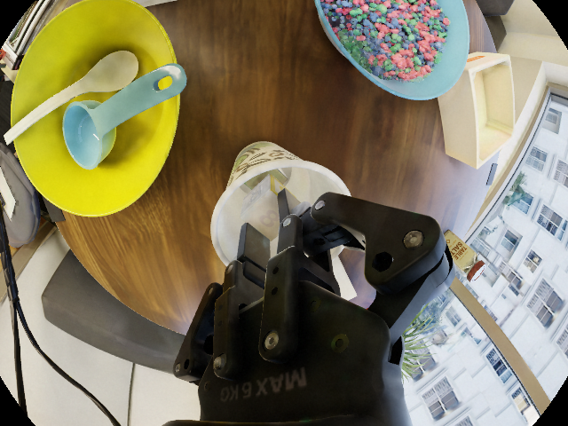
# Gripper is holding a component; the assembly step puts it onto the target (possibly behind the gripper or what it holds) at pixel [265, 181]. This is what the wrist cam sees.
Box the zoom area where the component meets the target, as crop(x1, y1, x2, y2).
crop(220, 150, 320, 250)
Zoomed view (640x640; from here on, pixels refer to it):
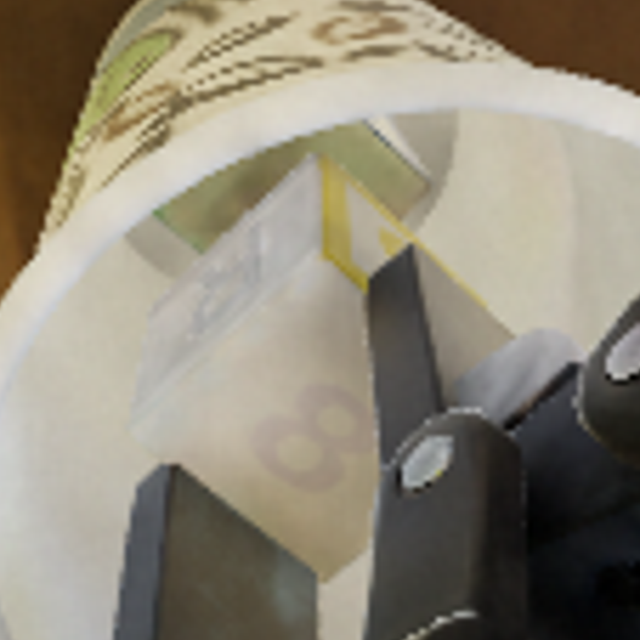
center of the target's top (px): (292, 199)
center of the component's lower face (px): (319, 304)
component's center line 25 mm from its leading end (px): (321, 416)
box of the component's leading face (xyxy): [146, 143, 491, 449]
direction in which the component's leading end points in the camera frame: [-0.06, -0.52, 0.85]
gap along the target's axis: 32.9 mm
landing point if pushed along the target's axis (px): (281, 201)

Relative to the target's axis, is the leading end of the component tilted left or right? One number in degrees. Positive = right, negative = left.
9

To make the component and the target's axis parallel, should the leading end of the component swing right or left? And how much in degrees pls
left, 9 degrees
